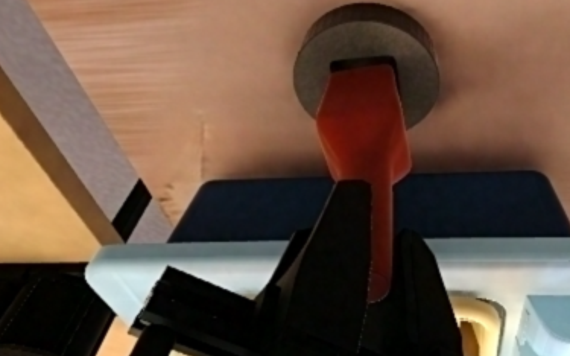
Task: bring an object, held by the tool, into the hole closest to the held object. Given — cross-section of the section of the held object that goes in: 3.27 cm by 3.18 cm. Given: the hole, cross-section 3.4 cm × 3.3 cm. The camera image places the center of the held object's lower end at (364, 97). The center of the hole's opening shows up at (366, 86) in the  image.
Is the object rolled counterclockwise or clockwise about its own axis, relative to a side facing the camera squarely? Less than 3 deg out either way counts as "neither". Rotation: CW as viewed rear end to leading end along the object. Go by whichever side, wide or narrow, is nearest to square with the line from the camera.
Counterclockwise
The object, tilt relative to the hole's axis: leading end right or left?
Left
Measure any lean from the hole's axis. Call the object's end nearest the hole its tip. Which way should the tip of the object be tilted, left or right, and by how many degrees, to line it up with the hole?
Right, 3.0 degrees
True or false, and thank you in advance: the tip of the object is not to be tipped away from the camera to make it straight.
True
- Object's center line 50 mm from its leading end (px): (364, 160)
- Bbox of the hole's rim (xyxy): [327, 54, 402, 114]
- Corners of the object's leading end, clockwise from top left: (325, 71), (392, 61), (401, 120), (339, 130)
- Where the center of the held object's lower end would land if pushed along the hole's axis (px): (365, 86)
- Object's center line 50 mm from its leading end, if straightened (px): (356, 175)
